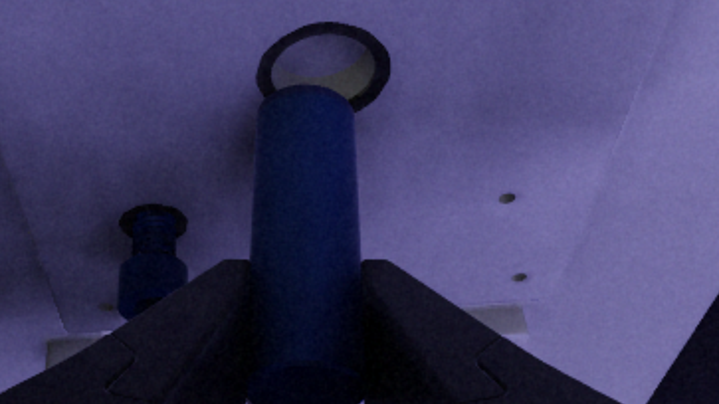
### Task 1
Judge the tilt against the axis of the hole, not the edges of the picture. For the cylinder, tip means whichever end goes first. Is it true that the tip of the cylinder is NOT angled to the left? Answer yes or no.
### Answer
yes

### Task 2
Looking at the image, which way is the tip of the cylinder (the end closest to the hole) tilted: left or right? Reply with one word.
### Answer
right

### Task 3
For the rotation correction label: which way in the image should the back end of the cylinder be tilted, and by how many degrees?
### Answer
Right, 5°

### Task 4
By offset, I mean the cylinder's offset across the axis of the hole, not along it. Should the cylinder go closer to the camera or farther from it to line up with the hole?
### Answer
Closer

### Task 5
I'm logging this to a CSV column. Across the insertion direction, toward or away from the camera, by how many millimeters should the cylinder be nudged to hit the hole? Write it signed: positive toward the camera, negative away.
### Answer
4.7

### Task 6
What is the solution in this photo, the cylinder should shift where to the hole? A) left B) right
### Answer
B

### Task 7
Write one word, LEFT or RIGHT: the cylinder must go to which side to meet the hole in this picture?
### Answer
RIGHT

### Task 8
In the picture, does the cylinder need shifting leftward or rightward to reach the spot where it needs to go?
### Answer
It needs shifting rightward.
